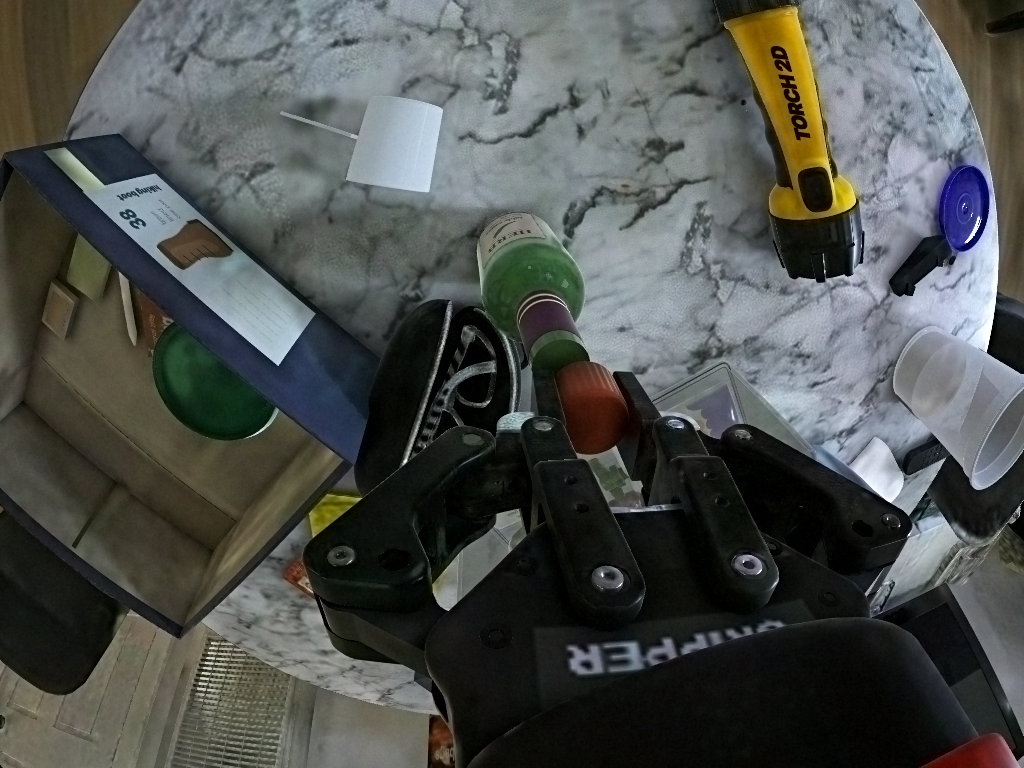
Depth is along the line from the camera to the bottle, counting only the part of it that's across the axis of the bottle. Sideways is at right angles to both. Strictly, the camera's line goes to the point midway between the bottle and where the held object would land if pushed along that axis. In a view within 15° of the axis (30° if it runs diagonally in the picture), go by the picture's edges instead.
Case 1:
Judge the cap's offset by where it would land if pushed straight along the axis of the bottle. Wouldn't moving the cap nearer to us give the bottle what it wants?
Yes
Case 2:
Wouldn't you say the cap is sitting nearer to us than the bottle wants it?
No
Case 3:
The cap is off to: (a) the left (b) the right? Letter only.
b
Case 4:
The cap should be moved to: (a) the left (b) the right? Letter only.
a
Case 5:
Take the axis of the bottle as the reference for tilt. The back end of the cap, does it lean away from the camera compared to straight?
No
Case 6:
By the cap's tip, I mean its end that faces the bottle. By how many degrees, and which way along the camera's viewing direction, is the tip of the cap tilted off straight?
5.1° away from the camera
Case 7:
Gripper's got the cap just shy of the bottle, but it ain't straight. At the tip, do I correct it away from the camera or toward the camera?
Toward
